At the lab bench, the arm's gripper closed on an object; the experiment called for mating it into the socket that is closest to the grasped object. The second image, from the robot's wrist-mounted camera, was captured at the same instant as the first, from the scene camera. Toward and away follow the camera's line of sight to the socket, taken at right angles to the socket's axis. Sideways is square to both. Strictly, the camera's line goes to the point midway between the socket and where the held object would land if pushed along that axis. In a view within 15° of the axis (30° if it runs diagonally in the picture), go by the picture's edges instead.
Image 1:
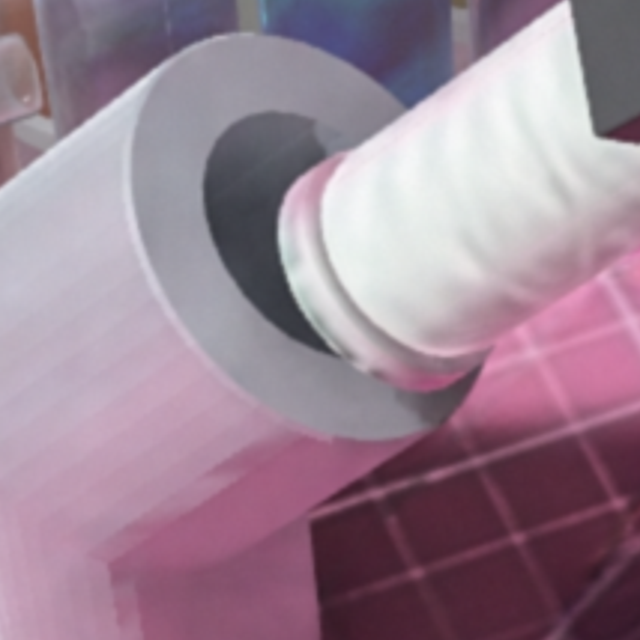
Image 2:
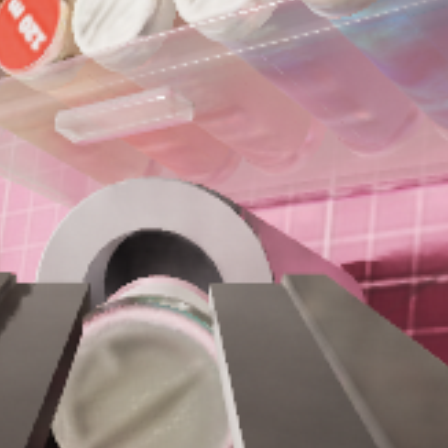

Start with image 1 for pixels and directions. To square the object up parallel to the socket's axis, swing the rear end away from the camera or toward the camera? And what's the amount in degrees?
toward, 4°
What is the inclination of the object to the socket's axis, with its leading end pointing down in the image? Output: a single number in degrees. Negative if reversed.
2
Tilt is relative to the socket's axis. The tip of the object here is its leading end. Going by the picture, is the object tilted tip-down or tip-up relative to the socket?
tip-down
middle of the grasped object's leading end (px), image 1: (372, 283)
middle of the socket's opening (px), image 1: (317, 234)
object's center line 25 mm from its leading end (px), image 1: (581, 128)
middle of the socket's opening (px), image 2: (154, 302)
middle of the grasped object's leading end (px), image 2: (162, 344)
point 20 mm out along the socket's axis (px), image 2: (139, 318)
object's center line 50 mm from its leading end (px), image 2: (145, 380)
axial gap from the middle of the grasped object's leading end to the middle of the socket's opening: 3.2 mm
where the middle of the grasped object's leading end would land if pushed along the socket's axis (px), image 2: (164, 341)
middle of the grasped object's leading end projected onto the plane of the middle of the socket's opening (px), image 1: (348, 300)
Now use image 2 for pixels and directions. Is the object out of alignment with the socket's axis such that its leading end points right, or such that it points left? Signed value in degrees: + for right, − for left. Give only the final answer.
-3
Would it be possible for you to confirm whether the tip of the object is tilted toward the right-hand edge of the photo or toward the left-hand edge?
It is tilted toward the left-hand edge.
